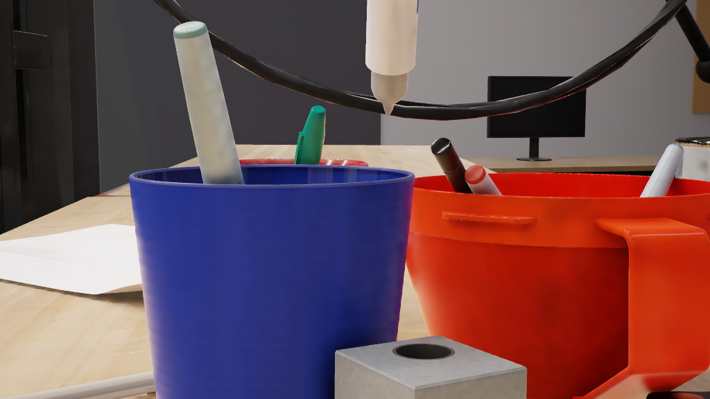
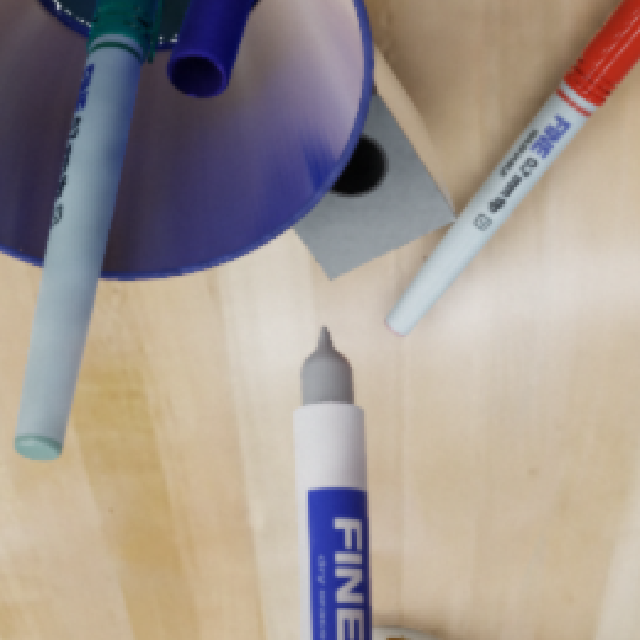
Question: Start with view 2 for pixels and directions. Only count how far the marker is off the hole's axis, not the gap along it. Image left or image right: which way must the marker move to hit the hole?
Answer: Image right
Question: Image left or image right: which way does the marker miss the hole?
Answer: Image left
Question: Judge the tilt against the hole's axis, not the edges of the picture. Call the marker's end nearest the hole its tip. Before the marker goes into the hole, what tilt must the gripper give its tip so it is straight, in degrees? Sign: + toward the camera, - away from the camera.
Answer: -33°
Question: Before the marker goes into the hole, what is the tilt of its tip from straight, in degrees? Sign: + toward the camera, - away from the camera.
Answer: +33°
